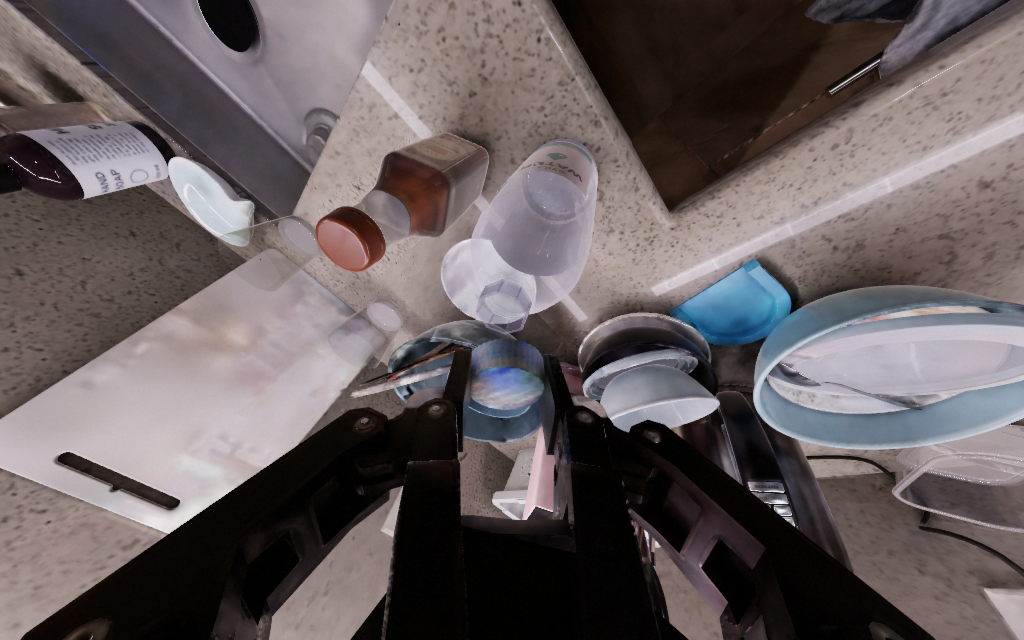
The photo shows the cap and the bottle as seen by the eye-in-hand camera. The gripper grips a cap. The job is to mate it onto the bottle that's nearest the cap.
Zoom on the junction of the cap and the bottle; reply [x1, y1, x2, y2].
[440, 220, 630, 410]
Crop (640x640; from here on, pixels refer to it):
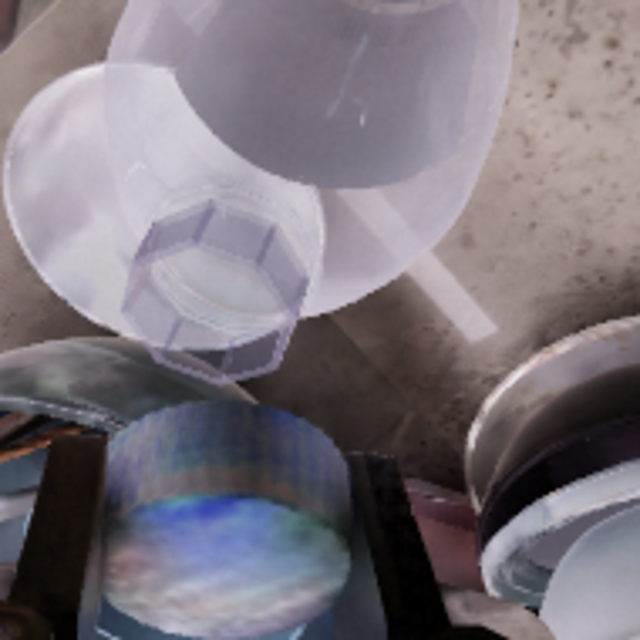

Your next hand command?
Tilt the cap's rear end 14 deg to the left, pivoting on its leading end. Shift the cap 11 mm to the left and 2 mm toward the viewer. Then slide it straight on.

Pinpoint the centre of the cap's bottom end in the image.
(223, 482)

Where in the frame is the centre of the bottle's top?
(206, 316)

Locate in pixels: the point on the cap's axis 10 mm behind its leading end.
(221, 546)

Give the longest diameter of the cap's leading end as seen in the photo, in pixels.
252

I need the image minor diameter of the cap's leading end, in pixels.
154

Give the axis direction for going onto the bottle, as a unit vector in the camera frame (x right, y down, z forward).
[0.24, -0.63, 0.74]

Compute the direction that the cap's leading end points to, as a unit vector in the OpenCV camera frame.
[0.01, -0.69, 0.72]

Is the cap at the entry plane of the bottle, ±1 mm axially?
No

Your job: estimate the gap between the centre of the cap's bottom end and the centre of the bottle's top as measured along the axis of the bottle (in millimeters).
27

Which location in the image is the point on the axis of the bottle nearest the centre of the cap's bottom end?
(149, 443)

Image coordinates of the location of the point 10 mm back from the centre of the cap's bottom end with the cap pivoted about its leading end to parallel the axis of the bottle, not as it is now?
(202, 541)

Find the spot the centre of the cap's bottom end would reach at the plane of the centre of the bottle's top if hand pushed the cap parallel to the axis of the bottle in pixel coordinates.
(269, 350)
